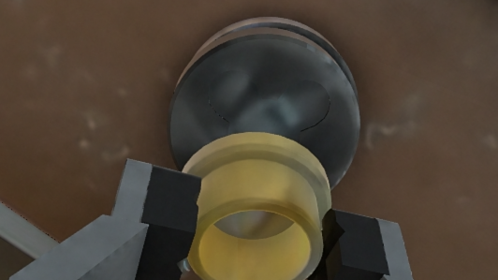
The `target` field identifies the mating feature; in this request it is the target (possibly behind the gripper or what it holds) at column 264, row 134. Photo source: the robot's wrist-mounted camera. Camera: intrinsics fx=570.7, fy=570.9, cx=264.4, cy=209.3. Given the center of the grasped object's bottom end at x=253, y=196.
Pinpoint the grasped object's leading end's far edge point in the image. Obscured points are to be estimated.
x=260, y=251

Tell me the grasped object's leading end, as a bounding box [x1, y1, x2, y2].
[176, 132, 329, 251]

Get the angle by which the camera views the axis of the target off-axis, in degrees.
20

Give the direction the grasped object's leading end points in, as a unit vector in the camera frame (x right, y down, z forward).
[-0.03, -0.64, 0.77]

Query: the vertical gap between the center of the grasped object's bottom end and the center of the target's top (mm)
24.8

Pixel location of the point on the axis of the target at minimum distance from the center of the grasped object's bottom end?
x=269, y=173

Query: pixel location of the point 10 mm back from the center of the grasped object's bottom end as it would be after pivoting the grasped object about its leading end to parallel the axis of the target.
x=254, y=218

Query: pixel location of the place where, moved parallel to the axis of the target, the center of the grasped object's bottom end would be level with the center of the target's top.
x=250, y=154

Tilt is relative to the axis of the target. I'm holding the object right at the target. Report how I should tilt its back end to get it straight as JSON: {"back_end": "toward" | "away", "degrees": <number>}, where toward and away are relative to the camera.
{"back_end": "toward", "degrees": 12}

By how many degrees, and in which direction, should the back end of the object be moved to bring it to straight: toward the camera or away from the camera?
12°, toward the camera

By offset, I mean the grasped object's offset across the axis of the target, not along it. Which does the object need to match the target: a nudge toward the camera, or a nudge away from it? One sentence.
It needs a nudge toward the camera.

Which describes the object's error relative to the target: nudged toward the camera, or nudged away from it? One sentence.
It's nudged away from the camera.

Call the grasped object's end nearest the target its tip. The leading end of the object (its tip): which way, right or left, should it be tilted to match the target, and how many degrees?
Left, 2°
